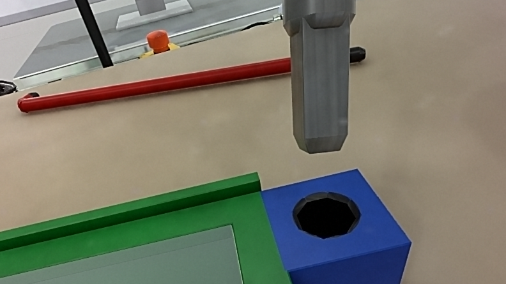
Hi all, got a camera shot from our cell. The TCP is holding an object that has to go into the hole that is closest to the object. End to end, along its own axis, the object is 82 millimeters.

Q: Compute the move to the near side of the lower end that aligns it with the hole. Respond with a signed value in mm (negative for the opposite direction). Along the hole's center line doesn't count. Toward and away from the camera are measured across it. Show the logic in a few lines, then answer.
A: Lower end at (319, 150), hole at (325, 213)
Gap along the axis ≈ 21.7 mm
Pushed straight in, it lands at (320, 227)
Its miss has a component of 14.5 px to the near side
Scale that way ≈ 3.02 px/mm
Offset = 14.5 / 3.02 = 4.8 mm
=> -4.8
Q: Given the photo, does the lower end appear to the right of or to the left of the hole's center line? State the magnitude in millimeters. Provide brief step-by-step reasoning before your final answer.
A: Lower end at (319, 150), hole at (325, 213)
Gap along the axis ≈ 21.7 mm
Pushed straight in, it lands at (320, 227)
Its miss has a component of 5.4 px left
Scale that way ≈ 4.32 px/mm
Offset = 5.4 / 4.32 = 1.2 mm
=> left, 1.2 mm
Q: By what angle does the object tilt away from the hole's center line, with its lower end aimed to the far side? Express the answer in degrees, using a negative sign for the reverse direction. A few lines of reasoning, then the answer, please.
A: If it were straight, the object would be seen about 56° from end-on
It's seen about 80° from end-on
Its top leans 80 - 56 = 24° to the far side, so its lower end points to the near side
=> -24
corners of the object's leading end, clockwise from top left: (296, 149), (330, 146), (344, 151), (306, 155)
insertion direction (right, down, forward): [0.18, 0.72, 0.67]
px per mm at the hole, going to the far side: 2.9
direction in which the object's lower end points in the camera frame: [0.09, 0.95, 0.31]
